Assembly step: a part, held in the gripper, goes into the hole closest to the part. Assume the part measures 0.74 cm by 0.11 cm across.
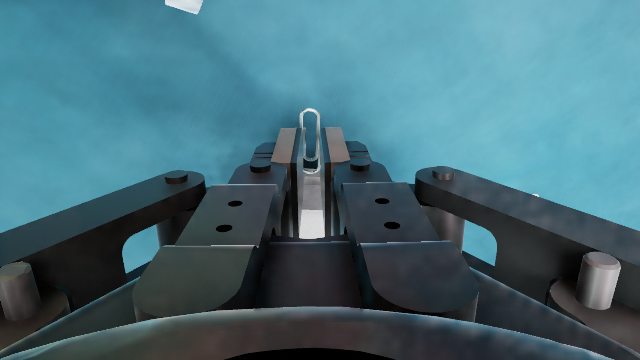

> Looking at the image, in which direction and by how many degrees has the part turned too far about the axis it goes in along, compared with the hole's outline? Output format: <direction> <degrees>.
clockwise 14

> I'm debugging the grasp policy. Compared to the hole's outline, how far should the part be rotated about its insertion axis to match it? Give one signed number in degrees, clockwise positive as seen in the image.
-14°

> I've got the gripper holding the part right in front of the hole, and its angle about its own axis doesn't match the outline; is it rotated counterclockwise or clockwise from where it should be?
It's rotated 14° clockwise from where it should be.

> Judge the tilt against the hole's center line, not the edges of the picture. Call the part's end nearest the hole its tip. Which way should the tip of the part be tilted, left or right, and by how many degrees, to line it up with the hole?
Left, 13 degrees

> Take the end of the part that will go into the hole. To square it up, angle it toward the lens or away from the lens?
Away from the lens

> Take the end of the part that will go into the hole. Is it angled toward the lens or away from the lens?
Toward the lens

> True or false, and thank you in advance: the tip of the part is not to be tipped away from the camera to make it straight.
False

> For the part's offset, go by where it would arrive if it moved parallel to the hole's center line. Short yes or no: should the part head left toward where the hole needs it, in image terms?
No

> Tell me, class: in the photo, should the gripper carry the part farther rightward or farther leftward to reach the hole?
It should carry it farther rightward.

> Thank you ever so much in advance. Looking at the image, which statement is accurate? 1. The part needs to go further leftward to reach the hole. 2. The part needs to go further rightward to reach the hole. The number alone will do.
2

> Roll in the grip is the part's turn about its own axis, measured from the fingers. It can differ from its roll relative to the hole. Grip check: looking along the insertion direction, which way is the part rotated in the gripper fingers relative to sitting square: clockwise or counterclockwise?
Clockwise
